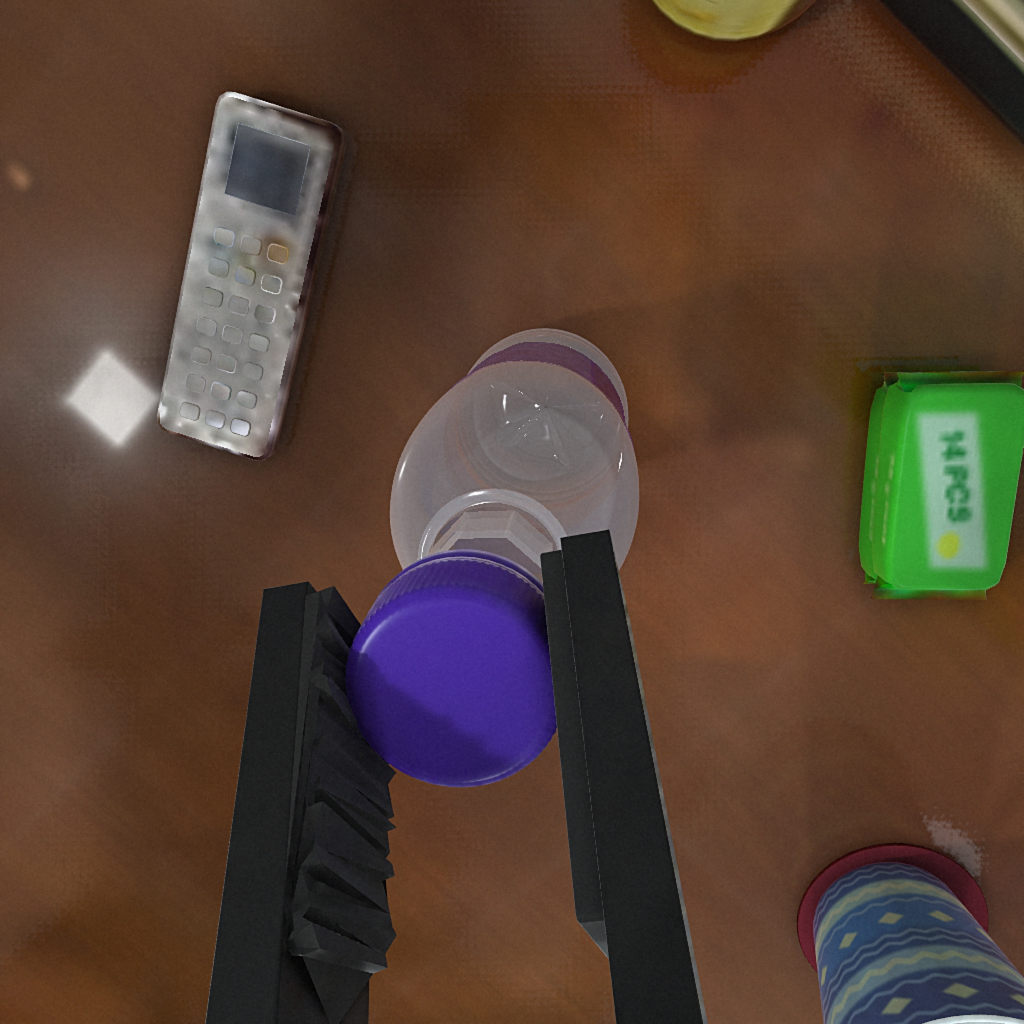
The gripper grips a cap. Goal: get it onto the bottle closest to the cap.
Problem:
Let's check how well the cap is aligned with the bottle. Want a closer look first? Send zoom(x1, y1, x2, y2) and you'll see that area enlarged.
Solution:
zoom(300, 390, 650, 740)
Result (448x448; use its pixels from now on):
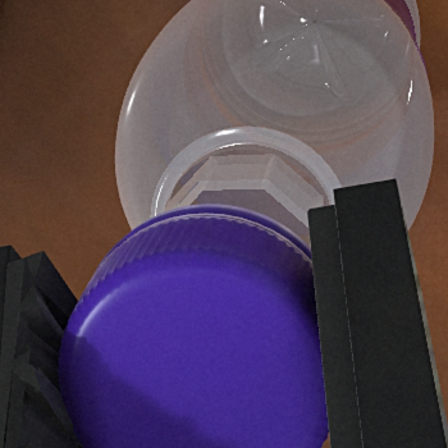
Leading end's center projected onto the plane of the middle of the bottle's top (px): (240, 244)
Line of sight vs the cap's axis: 25 degrees
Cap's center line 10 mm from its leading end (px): (204, 361)

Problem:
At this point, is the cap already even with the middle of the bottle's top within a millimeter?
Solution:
No
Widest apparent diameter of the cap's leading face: 255 px
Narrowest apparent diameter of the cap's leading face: 232 px

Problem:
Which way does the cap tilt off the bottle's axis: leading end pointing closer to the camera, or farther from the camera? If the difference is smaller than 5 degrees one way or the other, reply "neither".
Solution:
neither

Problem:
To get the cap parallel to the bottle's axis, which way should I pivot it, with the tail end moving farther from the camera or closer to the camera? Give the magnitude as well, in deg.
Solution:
1 degree closer
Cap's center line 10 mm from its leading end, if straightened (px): (203, 360)
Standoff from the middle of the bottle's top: 27.5 mm
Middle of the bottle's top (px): (237, 259)

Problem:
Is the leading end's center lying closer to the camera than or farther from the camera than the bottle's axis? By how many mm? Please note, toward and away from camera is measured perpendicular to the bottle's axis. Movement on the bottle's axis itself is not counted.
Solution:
2.3 mm closer

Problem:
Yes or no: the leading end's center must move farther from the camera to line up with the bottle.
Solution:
Yes
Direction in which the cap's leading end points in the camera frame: [0.07, -0.28, 0.96]
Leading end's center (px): (215, 323)
